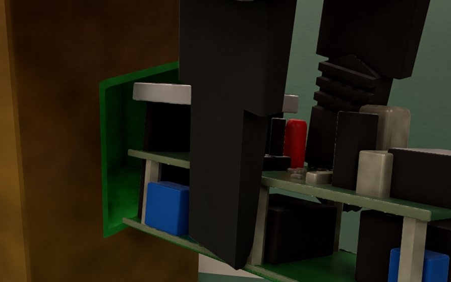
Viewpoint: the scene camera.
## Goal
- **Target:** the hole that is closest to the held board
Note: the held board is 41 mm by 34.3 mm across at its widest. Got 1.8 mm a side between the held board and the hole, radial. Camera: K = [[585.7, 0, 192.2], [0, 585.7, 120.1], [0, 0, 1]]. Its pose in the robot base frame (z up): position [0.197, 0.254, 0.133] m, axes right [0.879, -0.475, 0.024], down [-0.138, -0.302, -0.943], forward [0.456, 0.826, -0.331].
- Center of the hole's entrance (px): (151, 144)
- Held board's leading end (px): (174, 153)
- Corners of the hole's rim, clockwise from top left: (104, 87), (191, 64), (188, 189), (108, 230)
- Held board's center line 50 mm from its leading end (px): (304, 178)
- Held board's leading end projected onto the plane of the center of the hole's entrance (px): (150, 145)

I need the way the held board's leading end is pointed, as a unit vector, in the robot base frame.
[-0.20, 0.96, -0.19]

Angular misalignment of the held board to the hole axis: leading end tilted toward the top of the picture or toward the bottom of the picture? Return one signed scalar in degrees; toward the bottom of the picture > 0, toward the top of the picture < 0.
4.9

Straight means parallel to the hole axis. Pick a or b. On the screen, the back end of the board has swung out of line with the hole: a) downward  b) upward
b

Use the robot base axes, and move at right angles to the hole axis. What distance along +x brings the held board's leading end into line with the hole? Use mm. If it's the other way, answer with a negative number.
0.3

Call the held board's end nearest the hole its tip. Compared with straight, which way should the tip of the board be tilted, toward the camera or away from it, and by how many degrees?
Toward the camera, 14.6°

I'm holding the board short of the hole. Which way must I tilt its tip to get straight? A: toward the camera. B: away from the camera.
A

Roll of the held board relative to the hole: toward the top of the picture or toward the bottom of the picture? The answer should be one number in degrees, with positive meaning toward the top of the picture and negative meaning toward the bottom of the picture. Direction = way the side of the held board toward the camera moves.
14.9

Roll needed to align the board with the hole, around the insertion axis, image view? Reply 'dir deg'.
ccw 14.9

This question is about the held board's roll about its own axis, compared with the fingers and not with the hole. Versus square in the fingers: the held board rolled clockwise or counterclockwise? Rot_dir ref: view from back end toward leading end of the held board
Clockwise
